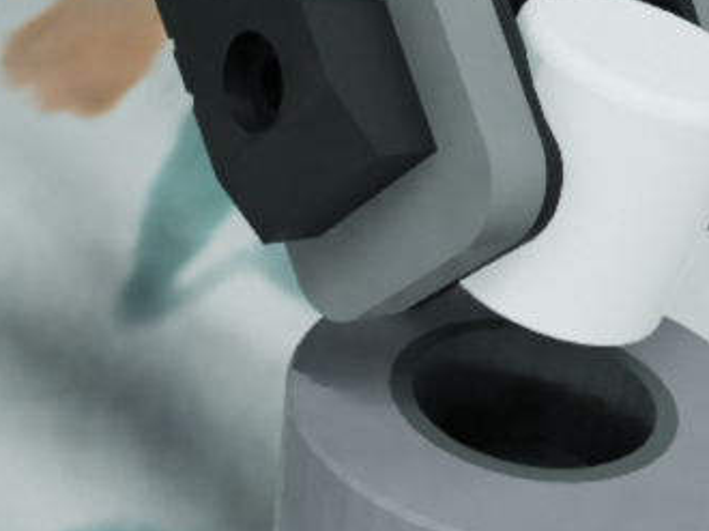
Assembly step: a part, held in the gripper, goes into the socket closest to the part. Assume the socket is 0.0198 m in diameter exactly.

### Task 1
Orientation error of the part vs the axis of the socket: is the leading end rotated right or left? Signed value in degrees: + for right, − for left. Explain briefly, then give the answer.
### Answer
Leading end at (548, 275)
10 mm back along its center line: (600, 156)
If it were straight, that would be at (574, 149)
The difference has a component of 27.6 px right
At about 14.32 px/mm, that's 27.6 / 14.32 = 1.9 mm
Its back end leans asin(1.9 / 10) = 11° that way, so its leading end points left
So: -11
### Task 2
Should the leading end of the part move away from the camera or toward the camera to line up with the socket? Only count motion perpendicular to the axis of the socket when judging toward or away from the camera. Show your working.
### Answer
Leading end at (548, 275), socket at (534, 394)
Gap along the axis ≈ 11.4 mm
Pushed straight in, it lands at (522, 403)
Its miss has a component of 11.0 px toward the camera
Scale that way ≈ 6.8 px/mm
Offset = 11.0 / 6.8 = 1.6 mm
So: Away
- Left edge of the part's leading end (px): (436, 232)
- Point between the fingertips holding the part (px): (524, 163)
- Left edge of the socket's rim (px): (412, 370)
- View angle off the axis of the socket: 58 deg
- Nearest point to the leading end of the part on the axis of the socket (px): (560, 267)
